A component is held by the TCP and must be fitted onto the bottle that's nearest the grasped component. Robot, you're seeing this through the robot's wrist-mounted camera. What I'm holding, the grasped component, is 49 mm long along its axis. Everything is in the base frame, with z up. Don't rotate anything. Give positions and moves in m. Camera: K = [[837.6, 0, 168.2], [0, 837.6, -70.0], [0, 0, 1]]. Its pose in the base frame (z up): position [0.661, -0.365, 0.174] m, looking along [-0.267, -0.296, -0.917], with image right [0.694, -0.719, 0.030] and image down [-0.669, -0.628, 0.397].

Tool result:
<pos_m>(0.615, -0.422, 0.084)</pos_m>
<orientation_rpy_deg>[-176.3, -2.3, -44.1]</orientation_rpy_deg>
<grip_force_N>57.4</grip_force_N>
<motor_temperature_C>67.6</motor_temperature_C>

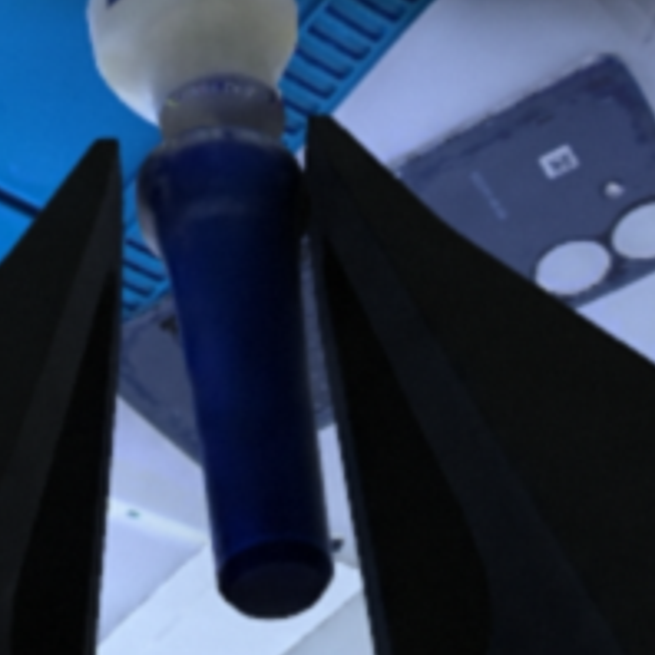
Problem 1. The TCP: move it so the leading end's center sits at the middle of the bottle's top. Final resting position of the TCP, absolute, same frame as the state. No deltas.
(0.619, -0.419, 0.077)

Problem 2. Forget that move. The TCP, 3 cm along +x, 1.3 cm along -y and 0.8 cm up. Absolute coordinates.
(0.645, -0.435, 0.092)
